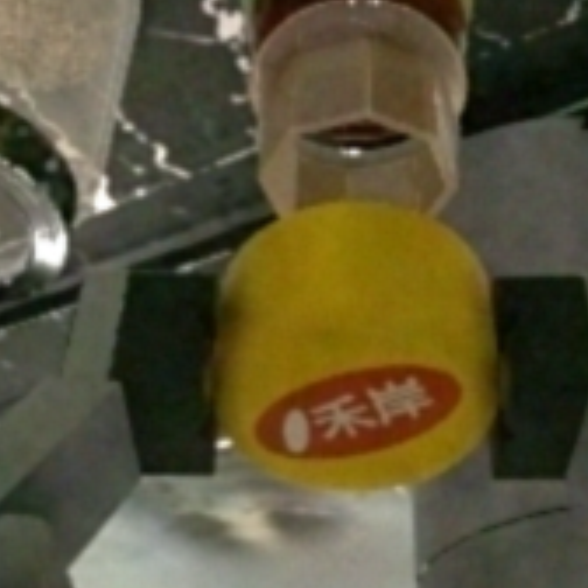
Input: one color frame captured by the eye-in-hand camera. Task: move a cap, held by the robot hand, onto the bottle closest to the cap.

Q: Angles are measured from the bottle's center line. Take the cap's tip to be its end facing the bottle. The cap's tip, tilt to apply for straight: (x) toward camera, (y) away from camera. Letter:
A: x
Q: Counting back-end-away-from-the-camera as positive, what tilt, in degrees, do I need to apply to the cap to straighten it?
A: 10 degrees
